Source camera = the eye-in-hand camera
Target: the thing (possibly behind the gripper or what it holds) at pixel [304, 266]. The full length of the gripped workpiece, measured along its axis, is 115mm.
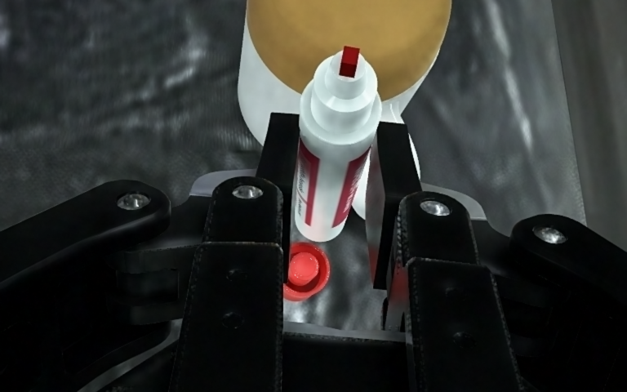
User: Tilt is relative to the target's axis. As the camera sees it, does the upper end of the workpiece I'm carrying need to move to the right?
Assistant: Yes
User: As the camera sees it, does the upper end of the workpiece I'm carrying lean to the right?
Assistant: No
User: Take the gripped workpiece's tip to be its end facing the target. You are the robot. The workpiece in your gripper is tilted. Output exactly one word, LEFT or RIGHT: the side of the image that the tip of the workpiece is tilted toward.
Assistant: RIGHT
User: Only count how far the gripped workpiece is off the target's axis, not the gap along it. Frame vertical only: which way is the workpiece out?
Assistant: Toward the top
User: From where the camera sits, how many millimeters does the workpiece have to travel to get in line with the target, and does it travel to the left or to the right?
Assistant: 4.6 mm, to the left
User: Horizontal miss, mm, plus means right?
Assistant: 4.6 mm
